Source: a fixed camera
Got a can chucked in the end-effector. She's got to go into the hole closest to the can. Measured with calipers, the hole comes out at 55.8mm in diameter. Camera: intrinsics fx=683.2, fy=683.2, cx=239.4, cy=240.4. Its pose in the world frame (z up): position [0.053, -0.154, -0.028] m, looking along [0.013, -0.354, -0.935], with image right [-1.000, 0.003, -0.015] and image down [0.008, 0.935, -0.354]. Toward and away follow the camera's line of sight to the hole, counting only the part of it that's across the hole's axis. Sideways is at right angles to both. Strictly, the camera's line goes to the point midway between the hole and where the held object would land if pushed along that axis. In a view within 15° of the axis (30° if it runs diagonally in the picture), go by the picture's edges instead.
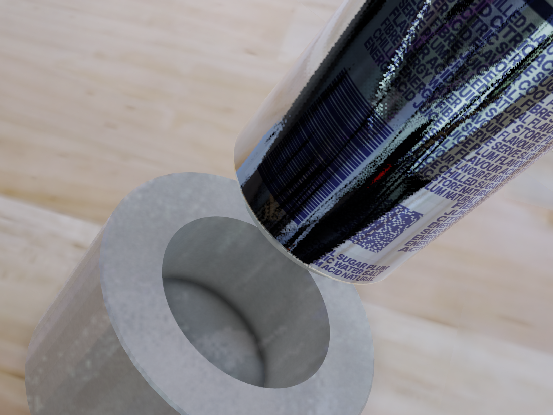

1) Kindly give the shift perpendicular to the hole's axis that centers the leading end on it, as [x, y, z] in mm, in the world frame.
[-1.4, 8.4, 2.1]
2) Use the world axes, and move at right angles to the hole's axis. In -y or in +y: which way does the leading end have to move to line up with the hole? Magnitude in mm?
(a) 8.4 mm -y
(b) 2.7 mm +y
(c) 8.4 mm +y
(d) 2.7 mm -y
c
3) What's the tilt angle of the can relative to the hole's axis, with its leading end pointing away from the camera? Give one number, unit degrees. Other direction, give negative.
1
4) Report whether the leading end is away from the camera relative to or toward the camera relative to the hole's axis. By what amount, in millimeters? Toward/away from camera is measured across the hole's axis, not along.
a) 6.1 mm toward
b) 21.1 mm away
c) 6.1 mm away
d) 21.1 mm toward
c
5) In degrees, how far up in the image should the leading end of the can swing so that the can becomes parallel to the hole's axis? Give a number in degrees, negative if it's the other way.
0
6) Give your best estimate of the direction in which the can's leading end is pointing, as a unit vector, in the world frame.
[0.53, 0.27, -0.81]
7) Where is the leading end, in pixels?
(309, 206)
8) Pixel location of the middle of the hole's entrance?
(250, 296)
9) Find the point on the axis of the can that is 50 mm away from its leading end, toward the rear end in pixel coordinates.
(447, 71)
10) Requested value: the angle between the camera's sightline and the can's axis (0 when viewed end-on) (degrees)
55°
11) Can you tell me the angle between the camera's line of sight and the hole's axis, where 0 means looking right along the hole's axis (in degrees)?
47°
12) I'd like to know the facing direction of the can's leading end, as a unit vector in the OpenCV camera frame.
[-0.51, 0.54, 0.66]
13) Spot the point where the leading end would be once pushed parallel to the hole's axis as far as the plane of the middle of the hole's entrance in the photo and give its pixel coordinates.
(245, 271)
